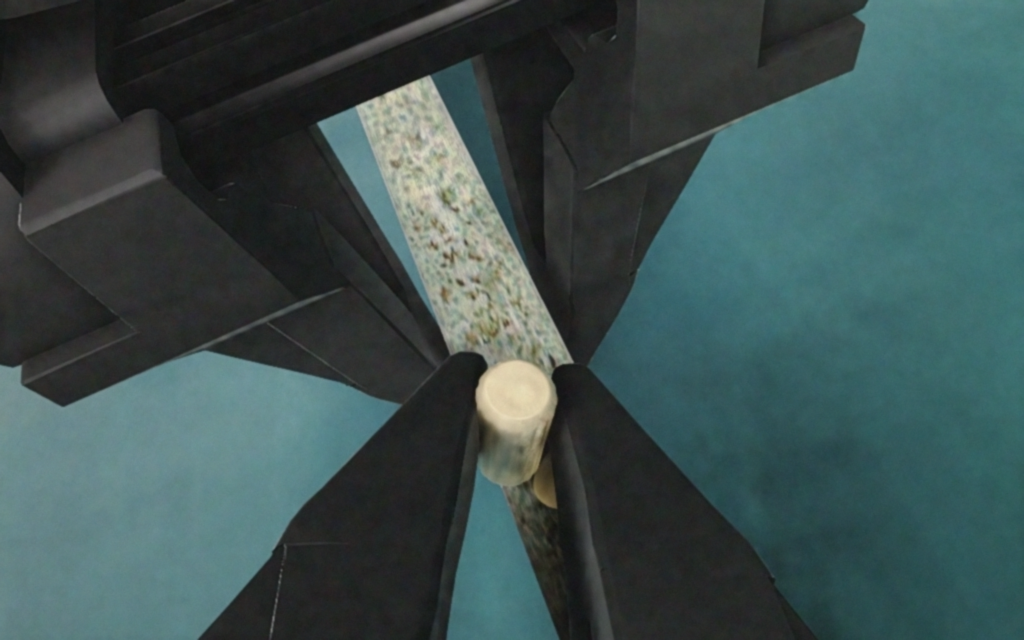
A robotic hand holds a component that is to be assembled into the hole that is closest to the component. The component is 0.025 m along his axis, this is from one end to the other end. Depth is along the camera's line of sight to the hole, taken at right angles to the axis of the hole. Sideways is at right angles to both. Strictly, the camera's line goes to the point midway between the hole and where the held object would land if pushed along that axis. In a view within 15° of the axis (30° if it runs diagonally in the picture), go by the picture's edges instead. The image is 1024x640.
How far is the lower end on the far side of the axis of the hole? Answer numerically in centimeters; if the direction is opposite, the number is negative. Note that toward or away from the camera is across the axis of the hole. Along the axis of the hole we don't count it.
+0.37
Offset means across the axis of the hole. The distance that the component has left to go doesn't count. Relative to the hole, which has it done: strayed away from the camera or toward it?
away
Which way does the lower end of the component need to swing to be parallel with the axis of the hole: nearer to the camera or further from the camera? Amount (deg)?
Nearer, 11°
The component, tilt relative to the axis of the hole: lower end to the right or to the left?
Left
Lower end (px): [506, 459]
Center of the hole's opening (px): [563, 476]
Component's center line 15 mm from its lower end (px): [512, 421]
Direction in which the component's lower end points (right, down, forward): [-0.05, 0.44, 0.89]
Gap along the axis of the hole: 0.38 cm
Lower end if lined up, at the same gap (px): [559, 465]
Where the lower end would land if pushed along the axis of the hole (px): [512, 470]
